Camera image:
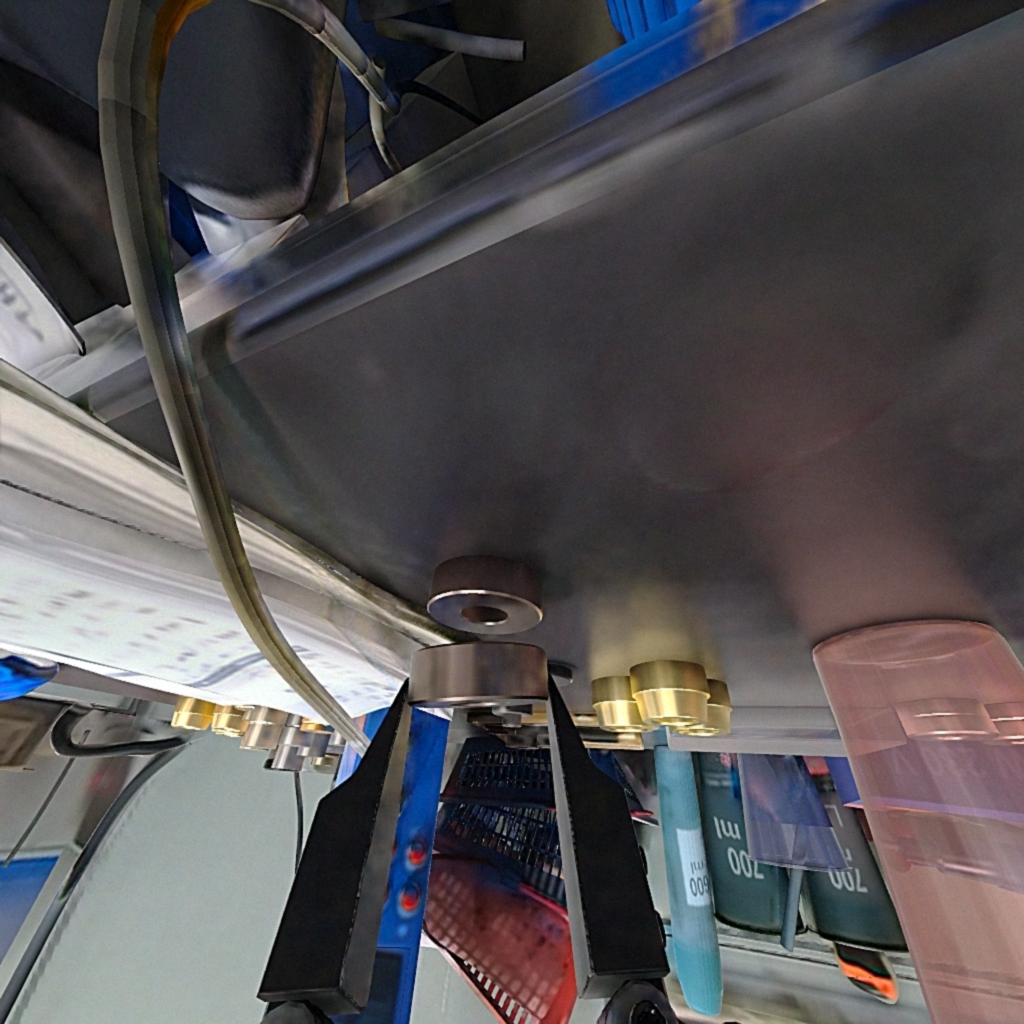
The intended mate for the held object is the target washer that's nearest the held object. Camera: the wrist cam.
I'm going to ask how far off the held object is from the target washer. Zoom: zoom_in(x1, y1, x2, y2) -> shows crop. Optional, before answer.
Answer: zoom_in(330, 430, 610, 710)
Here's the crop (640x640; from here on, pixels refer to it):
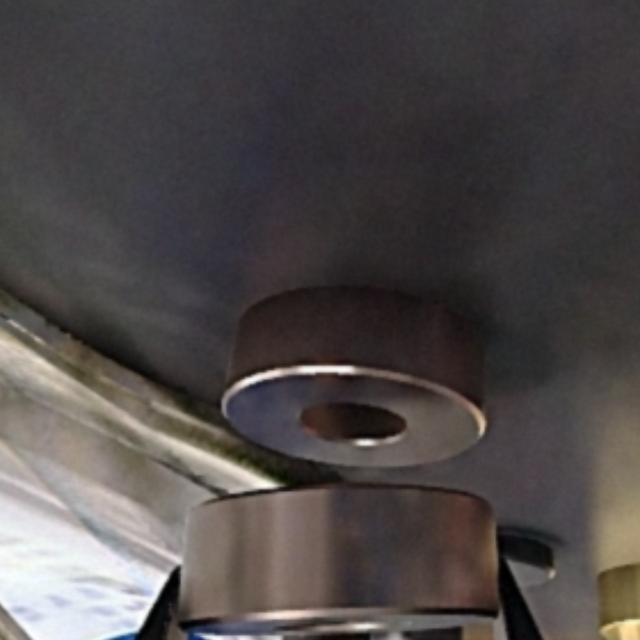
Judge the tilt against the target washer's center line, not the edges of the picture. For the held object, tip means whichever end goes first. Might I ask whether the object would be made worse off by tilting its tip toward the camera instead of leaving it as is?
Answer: Yes
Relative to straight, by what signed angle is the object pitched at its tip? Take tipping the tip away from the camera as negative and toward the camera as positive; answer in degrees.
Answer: +6.1°
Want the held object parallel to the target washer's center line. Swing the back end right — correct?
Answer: no
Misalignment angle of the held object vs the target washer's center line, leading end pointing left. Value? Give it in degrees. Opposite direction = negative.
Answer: 6.1
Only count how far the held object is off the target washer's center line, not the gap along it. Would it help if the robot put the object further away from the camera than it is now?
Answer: Yes
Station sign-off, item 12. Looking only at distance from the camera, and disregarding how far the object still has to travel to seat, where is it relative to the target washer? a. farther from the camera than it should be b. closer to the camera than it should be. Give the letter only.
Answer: b
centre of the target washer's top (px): (352, 425)
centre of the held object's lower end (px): (341, 511)
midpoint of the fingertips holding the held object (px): (341, 568)
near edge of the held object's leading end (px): (346, 481)
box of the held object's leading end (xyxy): [187, 481, 493, 533]
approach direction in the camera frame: [0.06, -0.82, 0.58]
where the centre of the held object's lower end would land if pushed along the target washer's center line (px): (353, 397)
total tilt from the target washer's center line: 8.6°
